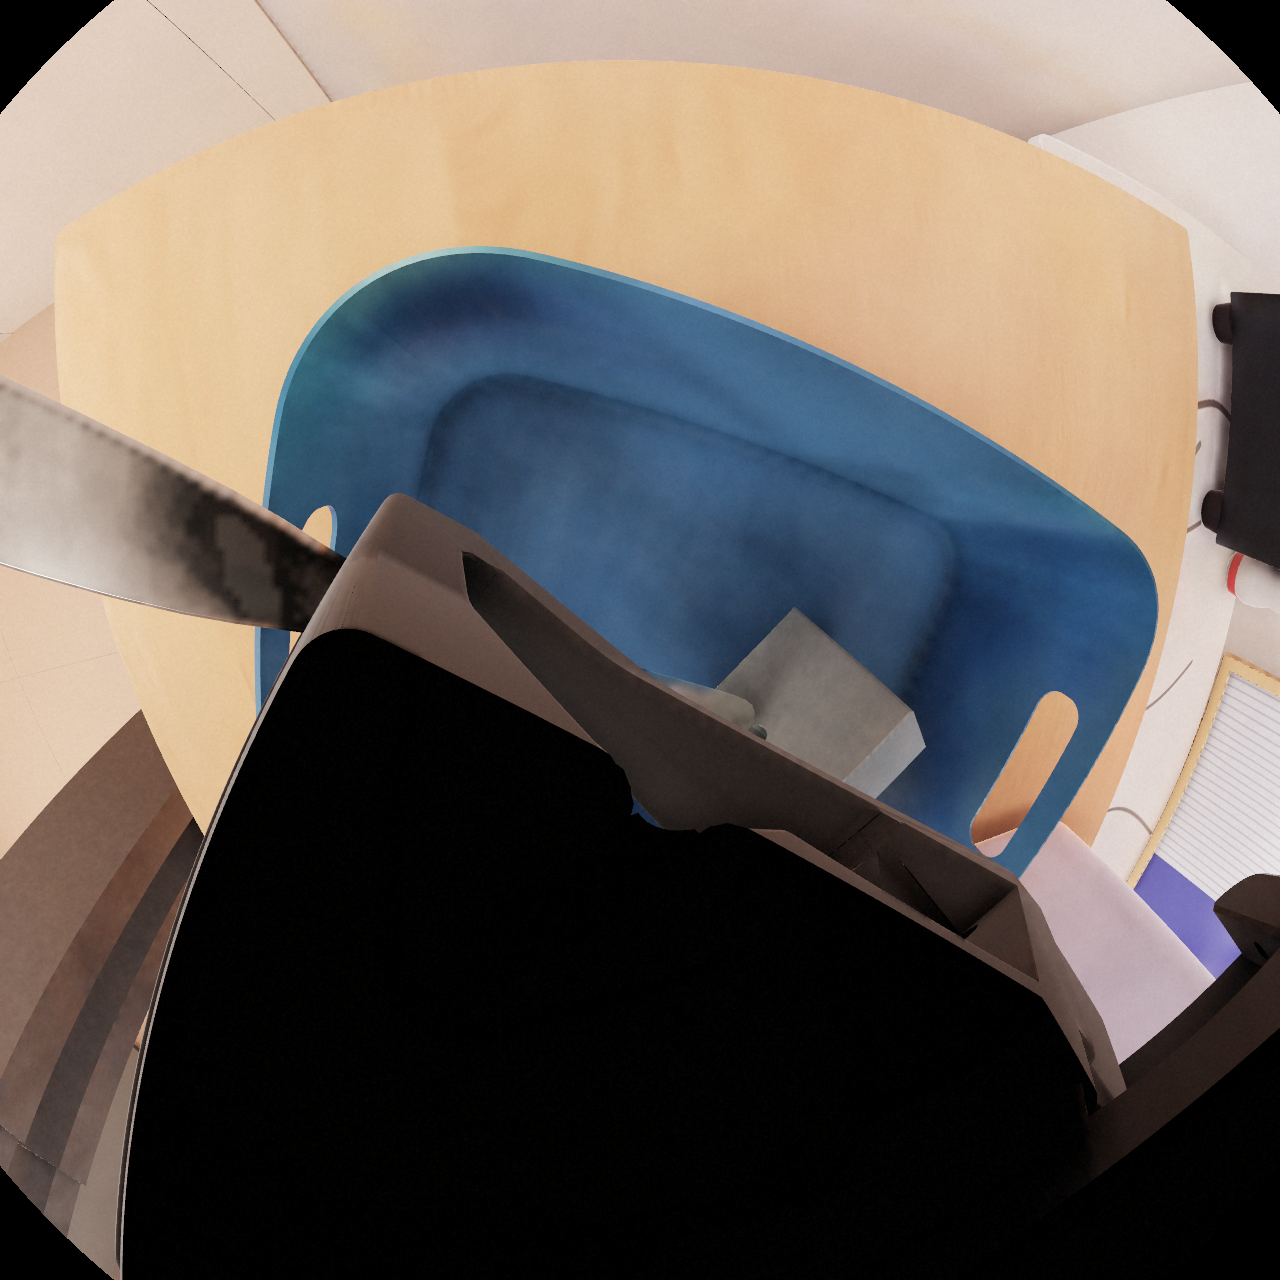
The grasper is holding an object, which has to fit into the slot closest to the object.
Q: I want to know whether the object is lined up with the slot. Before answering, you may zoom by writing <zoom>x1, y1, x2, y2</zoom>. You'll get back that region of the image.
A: <zoom>650, 660, 810, 820</zoom>
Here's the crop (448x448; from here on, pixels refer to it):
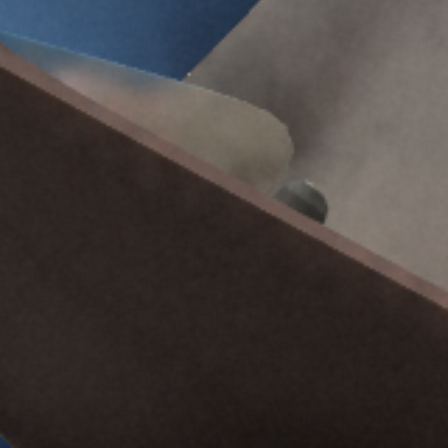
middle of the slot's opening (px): (260, 248)
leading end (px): (258, 182)
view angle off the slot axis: 26°
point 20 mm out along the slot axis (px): (174, 196)
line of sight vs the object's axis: 23°
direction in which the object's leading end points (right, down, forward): [0.53, 0.24, 0.82]
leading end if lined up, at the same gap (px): (257, 246)
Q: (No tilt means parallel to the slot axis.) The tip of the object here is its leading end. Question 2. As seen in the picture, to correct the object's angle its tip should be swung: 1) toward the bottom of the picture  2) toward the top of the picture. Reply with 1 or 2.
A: 1
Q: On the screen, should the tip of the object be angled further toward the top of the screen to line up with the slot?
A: No
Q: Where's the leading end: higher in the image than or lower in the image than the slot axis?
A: higher
